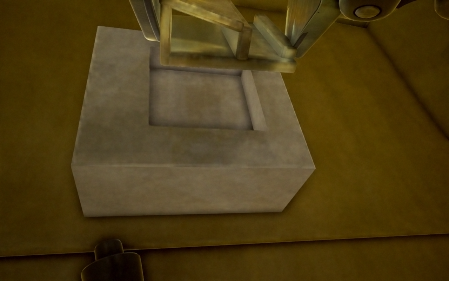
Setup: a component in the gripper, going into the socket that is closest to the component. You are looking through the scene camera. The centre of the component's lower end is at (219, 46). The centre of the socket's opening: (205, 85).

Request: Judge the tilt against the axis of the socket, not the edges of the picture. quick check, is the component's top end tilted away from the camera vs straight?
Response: yes

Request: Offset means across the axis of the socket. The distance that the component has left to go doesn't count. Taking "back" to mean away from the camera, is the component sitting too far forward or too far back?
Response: too far back

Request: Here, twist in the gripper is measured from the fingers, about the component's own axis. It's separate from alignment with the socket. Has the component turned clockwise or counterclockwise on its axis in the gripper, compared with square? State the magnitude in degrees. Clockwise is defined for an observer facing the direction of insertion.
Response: Counterclockwise, 10°

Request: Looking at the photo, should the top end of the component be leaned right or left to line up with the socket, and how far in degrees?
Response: Right, 7°

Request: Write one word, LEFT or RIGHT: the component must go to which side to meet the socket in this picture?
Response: LEFT

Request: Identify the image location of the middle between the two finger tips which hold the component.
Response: (226, 22)

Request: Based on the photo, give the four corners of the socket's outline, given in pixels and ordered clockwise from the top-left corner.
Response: (149, 46), (246, 56), (268, 130), (148, 125)

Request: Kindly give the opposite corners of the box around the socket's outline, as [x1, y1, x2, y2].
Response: [148, 46, 268, 130]

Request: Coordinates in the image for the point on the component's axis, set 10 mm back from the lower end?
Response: (223, 16)

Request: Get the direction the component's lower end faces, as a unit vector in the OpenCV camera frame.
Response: [-0.13, 0.81, 0.57]

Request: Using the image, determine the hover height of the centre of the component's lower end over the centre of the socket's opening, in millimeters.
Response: 18.6 mm

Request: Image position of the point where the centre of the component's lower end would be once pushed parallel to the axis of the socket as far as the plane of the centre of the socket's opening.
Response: (210, 85)

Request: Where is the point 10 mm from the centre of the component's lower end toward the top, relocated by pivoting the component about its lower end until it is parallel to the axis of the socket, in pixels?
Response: (226, 20)

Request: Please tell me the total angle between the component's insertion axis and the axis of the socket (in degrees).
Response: 16°
